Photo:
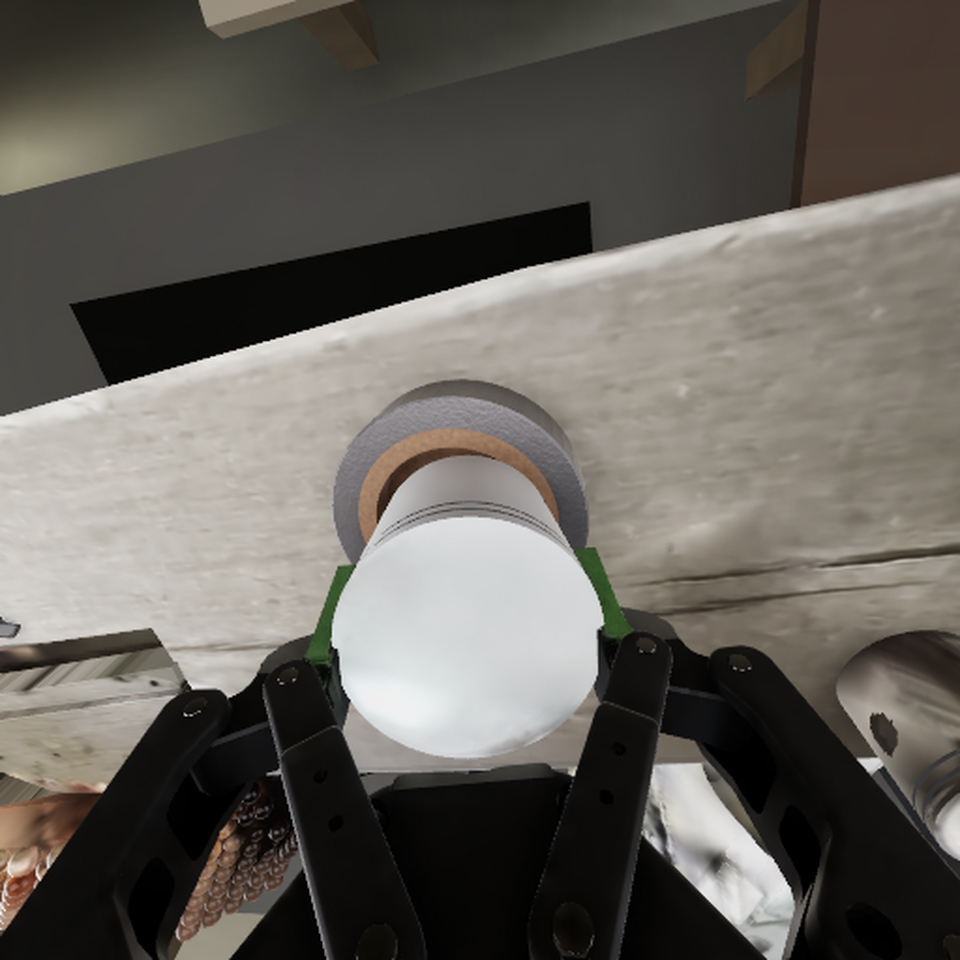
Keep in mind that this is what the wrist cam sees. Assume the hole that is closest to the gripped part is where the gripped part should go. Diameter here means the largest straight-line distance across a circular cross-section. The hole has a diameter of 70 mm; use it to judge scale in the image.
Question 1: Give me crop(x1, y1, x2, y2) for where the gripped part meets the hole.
crop(190, 340, 620, 770)
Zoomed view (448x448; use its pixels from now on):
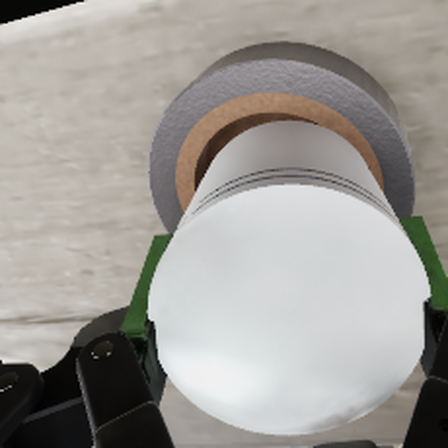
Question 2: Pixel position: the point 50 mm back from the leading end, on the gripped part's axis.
[290, 270]
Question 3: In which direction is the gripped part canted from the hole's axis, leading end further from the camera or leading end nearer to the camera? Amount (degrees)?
Further, 12 deg
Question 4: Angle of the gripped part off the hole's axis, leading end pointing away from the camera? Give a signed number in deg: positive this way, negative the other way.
+12
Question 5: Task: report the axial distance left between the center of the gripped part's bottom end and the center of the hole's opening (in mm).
10 mm
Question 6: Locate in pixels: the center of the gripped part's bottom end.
[289, 207]
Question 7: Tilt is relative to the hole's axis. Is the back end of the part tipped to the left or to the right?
right
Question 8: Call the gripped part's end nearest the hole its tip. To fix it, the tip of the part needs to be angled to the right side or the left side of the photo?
It needs to be angled to the right side.
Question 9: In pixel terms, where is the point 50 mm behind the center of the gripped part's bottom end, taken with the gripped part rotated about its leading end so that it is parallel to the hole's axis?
[267, 295]
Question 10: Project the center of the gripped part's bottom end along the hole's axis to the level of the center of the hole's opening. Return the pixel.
[292, 194]
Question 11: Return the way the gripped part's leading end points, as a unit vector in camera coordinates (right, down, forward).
[-0.03, -0.25, 0.97]
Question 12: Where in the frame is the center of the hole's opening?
[277, 192]
